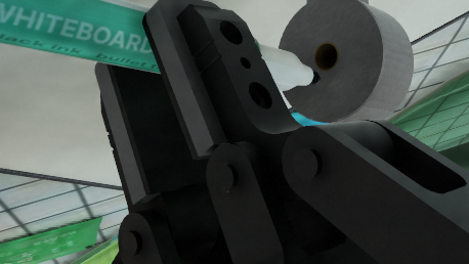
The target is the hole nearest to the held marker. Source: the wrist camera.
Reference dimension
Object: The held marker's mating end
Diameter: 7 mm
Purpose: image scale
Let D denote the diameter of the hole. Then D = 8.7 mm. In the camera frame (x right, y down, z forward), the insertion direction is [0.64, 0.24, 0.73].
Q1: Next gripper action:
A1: Tilt the held marker's tail end 4 deg to the near side, pivoting on its leading end. Move the held marker 8 mm toward the top of the picture and 2 mm to the far side. Then guide it straight in.
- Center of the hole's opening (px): [326, 56]
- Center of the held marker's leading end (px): [319, 79]
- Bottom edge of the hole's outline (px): [323, 69]
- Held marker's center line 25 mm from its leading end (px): [266, 66]
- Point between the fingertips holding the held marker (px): [166, 55]
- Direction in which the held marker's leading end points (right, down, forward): [0.69, 0.25, 0.68]
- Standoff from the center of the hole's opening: 3 mm
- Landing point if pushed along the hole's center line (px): [325, 80]
